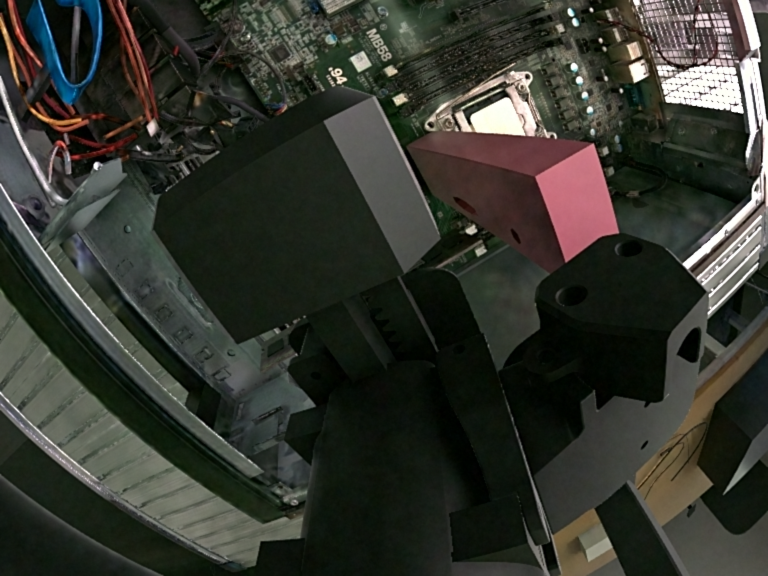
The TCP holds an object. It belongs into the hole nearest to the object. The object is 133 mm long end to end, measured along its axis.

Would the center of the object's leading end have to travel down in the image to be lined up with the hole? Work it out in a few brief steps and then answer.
Leading end at (468, 234), hole at (464, 205)
Gap along the axis ≈ 7.3 mm
Pushed straight in, it lands at (479, 227)
Its miss has a component of 26.9 px down in the image
Scale that way ≈ 1.77 px/mm
Offset = 26.9 / 1.77 = 15.2 mm
Answer: no
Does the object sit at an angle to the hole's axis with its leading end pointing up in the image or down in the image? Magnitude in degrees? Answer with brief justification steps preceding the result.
Leading end at (468, 234)
50 mm back along its center line: (391, 279)
If it were straight, that would be at (391, 280)
The difference has a component of 0.4 px up in the image
At about 1.83 px/mm, that's 0.4 / 1.83 = 0.2 mm
Its back end leans asin(0.2 / 50) = 0° that way
Answer: 0°
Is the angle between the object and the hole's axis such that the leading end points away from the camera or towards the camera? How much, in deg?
away, 8°
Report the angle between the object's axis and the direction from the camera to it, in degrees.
72°
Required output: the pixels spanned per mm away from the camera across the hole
0.4
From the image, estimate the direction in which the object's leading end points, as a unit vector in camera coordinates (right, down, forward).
[0.86, -0.51, 0.06]
